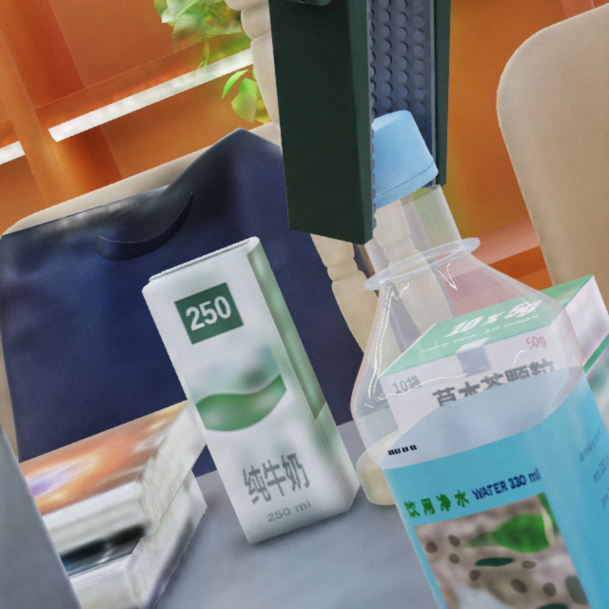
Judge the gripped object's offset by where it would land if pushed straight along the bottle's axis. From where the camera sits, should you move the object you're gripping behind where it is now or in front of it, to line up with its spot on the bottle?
In front
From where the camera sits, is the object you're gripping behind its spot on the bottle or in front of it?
Behind
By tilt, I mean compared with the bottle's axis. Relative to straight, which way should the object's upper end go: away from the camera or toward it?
Its upper end should go away from the camera.
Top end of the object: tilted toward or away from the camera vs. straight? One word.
toward
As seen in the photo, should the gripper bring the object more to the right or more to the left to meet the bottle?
It should bring it more to the right.
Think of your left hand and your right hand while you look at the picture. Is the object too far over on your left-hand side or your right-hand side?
It's too far over on the left-hand side.
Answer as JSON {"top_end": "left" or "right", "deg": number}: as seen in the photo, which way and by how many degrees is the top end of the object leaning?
{"top_end": "left", "deg": 3}
